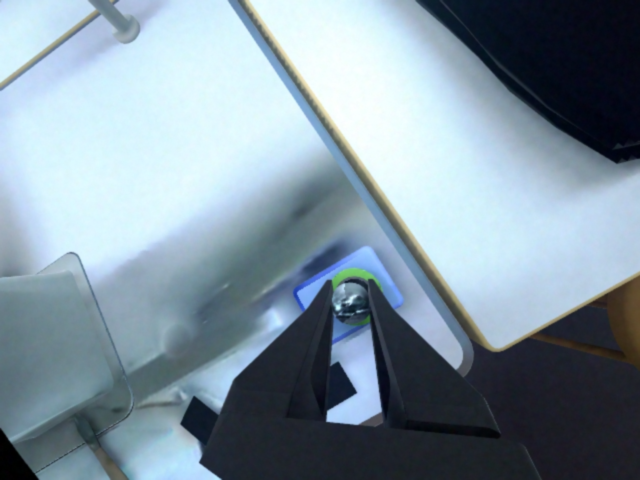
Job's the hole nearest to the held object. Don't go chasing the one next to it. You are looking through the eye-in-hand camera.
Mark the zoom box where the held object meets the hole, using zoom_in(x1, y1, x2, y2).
zoom_in(320, 240, 420, 340)
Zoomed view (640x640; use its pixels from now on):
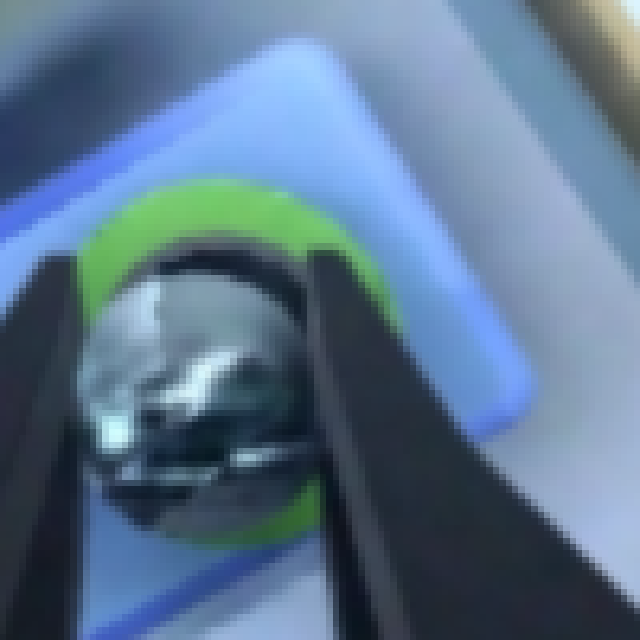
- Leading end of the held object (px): (195, 376)
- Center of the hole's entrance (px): (223, 363)
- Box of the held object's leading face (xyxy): [78, 268, 316, 481]
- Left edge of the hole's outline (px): (110, 361)
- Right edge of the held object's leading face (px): (317, 380)
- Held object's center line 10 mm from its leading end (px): (195, 434)
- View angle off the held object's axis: 30°
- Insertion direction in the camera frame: [0.13, 0.10, 0.99]
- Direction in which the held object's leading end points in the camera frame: [0.14, -0.25, 0.96]
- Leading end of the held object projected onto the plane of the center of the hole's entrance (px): (194, 358)
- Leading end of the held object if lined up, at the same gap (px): (226, 382)
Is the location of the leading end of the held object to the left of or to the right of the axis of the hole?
Left
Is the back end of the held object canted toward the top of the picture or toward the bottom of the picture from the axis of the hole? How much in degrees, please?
Down, 20°
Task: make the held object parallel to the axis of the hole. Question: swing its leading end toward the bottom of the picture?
Yes
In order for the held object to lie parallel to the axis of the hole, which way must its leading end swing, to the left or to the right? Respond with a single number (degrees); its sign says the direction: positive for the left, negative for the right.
1
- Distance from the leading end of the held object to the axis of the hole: 3.0 mm
